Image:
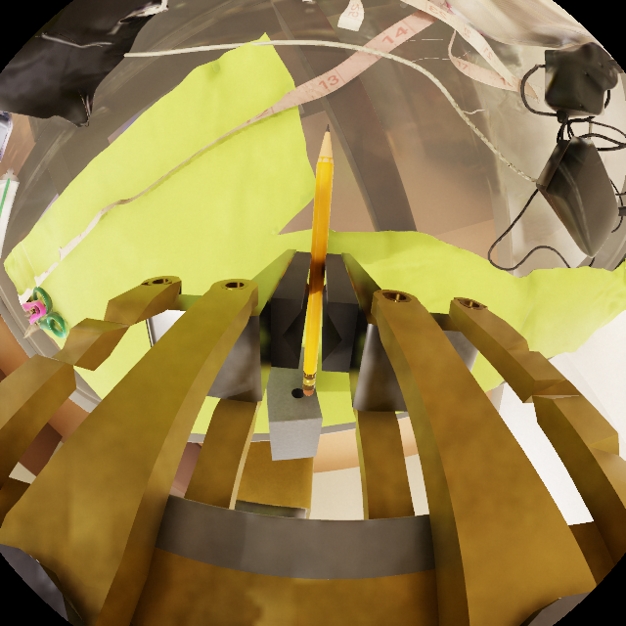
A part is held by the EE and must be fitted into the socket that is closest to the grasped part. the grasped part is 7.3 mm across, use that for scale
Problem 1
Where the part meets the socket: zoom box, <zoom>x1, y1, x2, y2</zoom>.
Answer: <zoom>270, 340, 370, 440</zoom>
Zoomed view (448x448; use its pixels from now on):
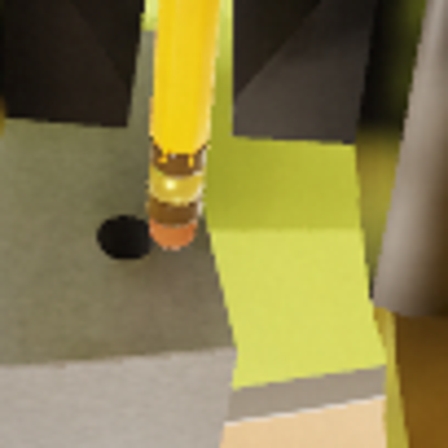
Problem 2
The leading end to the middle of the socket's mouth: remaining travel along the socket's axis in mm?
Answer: 3.0 mm
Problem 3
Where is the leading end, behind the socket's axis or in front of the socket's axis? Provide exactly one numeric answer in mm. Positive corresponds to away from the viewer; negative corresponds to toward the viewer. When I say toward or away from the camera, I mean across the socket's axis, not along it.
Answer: -2.1
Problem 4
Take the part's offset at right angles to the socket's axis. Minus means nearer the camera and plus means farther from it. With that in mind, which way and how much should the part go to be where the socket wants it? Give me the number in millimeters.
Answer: +2.1 mm
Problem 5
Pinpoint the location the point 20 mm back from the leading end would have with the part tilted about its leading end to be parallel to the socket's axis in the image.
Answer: [181, 136]
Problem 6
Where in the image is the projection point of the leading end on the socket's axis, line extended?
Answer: [126, 223]
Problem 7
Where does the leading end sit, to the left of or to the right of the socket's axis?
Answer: right
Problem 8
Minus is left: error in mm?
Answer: 6.3 mm
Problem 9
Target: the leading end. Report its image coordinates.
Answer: [171, 238]
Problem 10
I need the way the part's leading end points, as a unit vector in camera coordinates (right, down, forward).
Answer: [-0.06, 0.90, 0.44]
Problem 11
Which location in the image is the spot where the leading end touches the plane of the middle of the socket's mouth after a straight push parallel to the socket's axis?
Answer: [170, 252]
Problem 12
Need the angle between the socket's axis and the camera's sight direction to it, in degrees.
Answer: 40
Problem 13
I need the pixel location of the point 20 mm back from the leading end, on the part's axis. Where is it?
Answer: [180, 124]
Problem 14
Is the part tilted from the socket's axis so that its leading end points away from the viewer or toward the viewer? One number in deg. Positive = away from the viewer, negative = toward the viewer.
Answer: -7
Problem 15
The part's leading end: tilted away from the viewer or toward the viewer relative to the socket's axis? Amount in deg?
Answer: 7° toward
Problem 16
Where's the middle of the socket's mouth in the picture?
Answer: [126, 237]
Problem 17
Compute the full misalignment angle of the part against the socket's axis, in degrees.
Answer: 7
